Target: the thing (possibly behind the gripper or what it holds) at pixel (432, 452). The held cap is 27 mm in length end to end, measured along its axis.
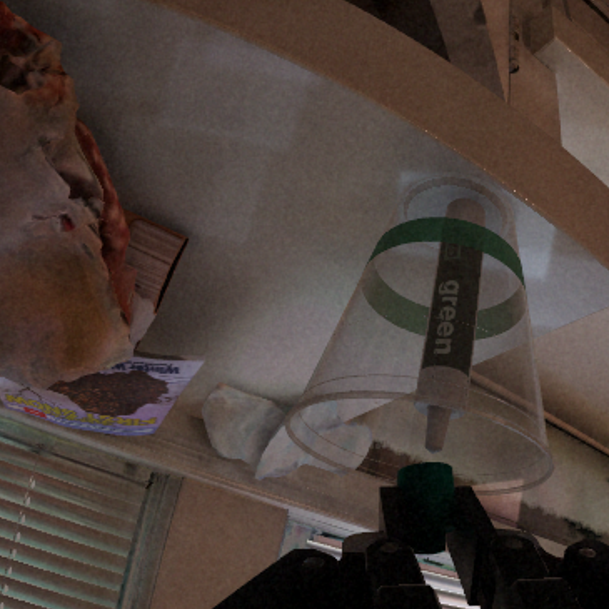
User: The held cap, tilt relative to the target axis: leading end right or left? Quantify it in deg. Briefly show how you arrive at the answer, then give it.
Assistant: Leading end at (424, 469)
20 mm back along its center line: (427, 529)
If it were straight, that would be at (413, 529)
The difference has a component of 13.8 px right
At about 3.17 px/mm, that's 13.8 / 3.17 = 4.4 mm
Its back end leans asin(4.4 / 20) = 13° that way, so its leading end points left
So: 13° left
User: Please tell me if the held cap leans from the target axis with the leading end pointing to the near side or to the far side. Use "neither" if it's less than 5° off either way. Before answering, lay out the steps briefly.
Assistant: If it were straight, the held cap would be seen about 73° from end-on
It's seen about 73° from end-on
Its back end leans 73 - 73 = 0°
So: neither
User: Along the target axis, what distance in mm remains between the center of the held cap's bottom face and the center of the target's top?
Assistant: 6.2 mm
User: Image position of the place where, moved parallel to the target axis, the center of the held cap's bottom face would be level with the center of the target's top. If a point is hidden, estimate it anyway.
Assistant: (427, 451)
